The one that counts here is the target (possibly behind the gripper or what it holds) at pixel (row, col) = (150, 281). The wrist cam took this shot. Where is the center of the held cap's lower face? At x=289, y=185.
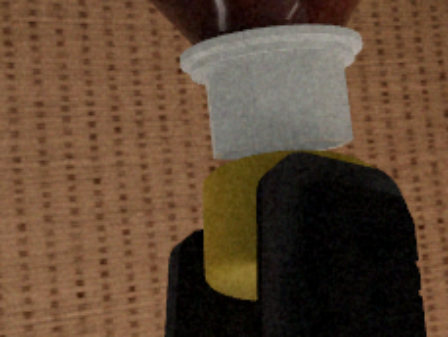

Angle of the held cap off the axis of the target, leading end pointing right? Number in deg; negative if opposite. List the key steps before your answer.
Leading end at x=289, y=185
10 mm back along its center line: x=293, y=239
If it were straight, that would be at x=296, y=242
The difference has a component of 2.9 px left
At about 5.78 px/mm, that's 2.9 / 5.78 = 0.5 mm
Its rear end leans asin(0.5 / 10) = 3° that way, so its leading end points right
Final answer: 3
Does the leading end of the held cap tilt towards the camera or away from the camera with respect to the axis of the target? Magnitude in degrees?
Away, 18°
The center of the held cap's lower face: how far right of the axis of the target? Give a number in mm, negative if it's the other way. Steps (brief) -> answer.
Leading end at x=289, y=185, target at x=281, y=150
Gap along the axis ≈ 6.3 mm
Pushed straight on, it lands at x=285, y=149
Its miss has a component of 3.9 px right
Scale that way ≈ 5.64 px/mm
Offset = 3.9 / 5.64 = 0.7 mm
Final answer: 0.7
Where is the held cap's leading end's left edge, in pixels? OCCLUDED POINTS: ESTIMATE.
x=202, y=190
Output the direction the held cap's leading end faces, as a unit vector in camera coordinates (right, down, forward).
[-0.03, -0.91, 0.42]
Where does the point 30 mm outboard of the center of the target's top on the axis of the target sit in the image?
x=301, y=321
